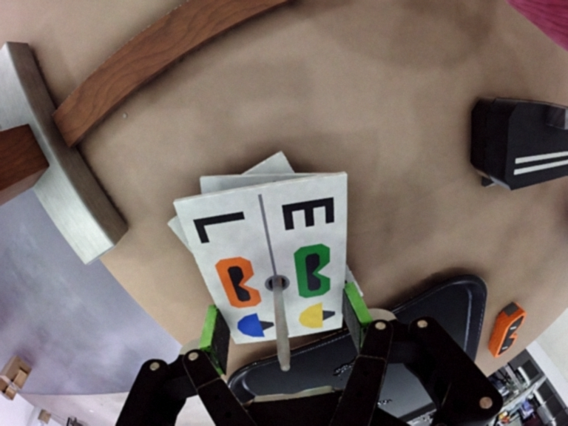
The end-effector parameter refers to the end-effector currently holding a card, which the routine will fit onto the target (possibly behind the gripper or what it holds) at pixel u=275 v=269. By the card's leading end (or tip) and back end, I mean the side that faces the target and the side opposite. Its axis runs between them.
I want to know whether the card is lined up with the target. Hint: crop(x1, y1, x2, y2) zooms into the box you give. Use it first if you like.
crop(170, 60, 510, 400)
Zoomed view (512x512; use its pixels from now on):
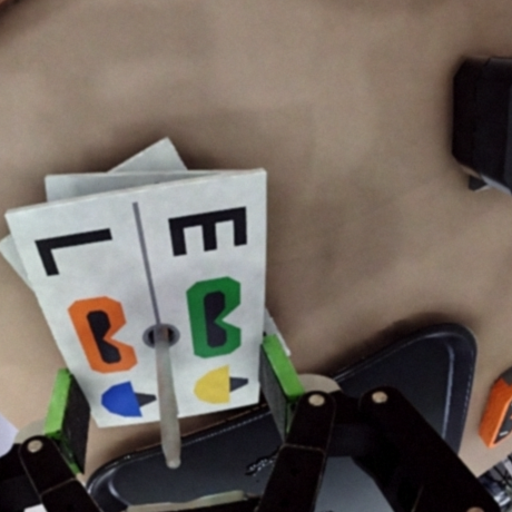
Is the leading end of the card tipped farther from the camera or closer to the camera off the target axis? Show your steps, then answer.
If it were straight, the card would be seen about 39° from end-on
It's seen about 46° from end-on
Its back end leans 46 - 39 = 7° farther from the camera, so its leading end points closer to the camera
Answer: Closer
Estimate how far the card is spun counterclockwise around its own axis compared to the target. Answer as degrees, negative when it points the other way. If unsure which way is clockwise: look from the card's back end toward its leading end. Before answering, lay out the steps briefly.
Across its leading end, its midline runs from [60, 343] to [261, 312]
Matched to the target, that would run from [57, 334] to [260, 321]
So it's rolled about 8° counterclockwise
Answer: 8
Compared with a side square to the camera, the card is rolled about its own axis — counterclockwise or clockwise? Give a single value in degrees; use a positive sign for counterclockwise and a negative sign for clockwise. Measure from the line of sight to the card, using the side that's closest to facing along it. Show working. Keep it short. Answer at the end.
Across its leading end, its midline runs from [60, 343] to [261, 312]
Square to the camera, that would run from [59, 340] to [261, 315]
So it's rolled about 3° counterclockwise
Answer: 3
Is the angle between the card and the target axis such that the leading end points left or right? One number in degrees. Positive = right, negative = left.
-1
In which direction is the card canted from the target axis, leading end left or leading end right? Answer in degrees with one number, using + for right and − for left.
-1
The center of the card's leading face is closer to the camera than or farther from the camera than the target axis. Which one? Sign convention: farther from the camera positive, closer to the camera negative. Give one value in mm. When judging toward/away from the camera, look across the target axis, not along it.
-2.9
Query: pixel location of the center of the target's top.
[159, 315]
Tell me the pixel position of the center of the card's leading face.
[160, 330]
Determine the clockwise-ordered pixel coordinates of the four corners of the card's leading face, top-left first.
[6, 209], [262, 167], [256, 397], [98, 422]
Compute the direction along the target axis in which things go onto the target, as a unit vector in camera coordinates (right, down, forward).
[-0.08, -0.42, 0.91]
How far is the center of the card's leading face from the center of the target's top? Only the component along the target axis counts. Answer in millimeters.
12.2 mm
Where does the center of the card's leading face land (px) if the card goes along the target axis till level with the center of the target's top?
[158, 309]
